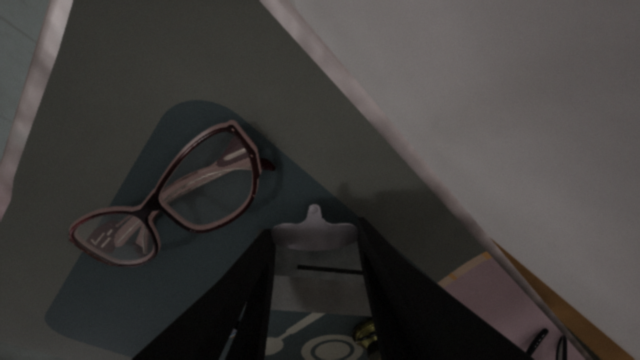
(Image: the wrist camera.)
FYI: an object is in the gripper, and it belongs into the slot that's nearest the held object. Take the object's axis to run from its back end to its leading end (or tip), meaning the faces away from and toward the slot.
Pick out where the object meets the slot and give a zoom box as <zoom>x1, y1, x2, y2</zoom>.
<zoom>210, 140, 430, 360</zoom>
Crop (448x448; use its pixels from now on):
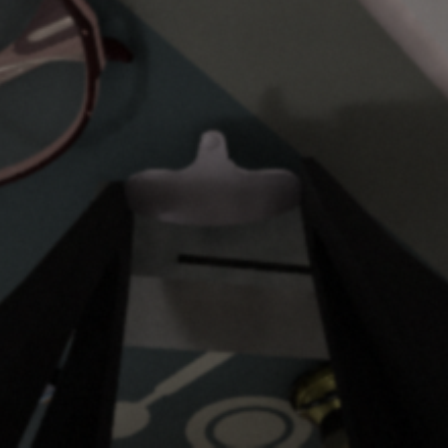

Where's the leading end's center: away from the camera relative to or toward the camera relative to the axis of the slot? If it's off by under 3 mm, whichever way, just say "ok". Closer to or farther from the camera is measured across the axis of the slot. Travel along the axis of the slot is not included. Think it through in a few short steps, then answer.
Leading end at (212, 223), slot at (254, 265)
Gap along the axis ≈ 20.3 mm
Pushed straight in, it lands at (200, 278)
Its miss has a component of 28.5 px toward the camera
Scale that way ≈ 3.01 px/mm
Offset = 28.5 / 3.01 = 9.5 mm
Final answer: toward

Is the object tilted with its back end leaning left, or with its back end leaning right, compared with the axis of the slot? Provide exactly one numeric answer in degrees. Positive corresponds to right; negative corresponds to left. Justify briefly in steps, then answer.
Leading end at (212, 223)
20 mm back along its center line: (212, 159)
If it were straight, that would be at (225, 160)
The difference has a component of 12.7 px left
At about 4.32 px/mm, that's 12.7 / 4.32 = 2.9 mm
Its back end leans asin(2.9 / 20) = 8° that way, so its leading end points right
Final answer: -8
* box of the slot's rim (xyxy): [177, 253, 330, 276]
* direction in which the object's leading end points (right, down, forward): [-0.02, 0.90, 0.43]
